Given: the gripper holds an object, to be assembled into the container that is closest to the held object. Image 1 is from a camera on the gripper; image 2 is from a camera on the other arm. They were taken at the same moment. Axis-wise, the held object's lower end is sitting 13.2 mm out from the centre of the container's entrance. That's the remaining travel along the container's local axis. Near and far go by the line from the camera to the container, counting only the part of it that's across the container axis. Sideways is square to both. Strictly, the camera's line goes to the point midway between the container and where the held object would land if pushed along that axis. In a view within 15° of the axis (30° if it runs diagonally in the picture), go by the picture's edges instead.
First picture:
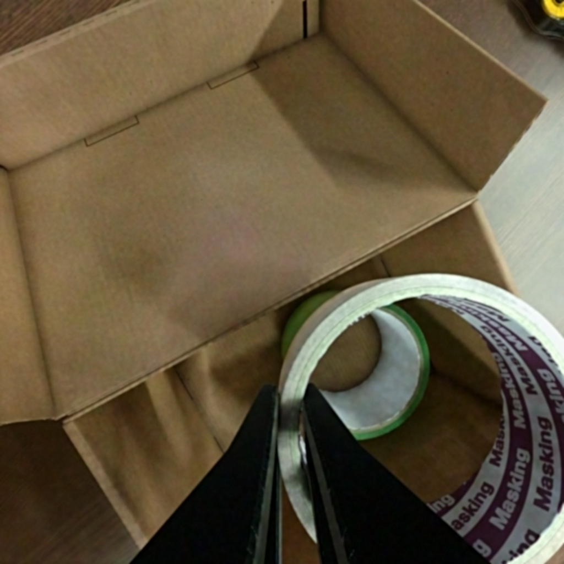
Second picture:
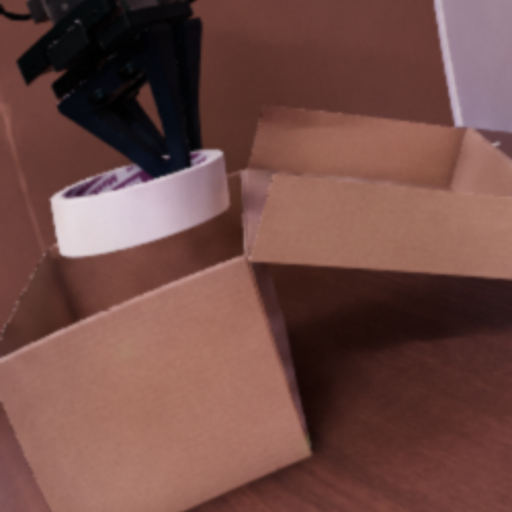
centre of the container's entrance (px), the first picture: (352, 438)
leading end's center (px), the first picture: (398, 398)
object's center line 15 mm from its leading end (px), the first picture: (419, 417)
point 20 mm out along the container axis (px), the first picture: (373, 475)
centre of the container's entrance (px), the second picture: (129, 250)
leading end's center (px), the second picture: (144, 226)
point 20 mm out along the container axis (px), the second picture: (118, 213)
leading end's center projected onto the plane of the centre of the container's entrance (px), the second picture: (151, 251)
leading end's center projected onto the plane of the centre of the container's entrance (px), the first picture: (381, 383)
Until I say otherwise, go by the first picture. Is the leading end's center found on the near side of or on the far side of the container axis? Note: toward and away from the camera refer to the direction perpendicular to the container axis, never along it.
near side
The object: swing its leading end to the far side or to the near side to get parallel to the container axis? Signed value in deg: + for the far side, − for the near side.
-7
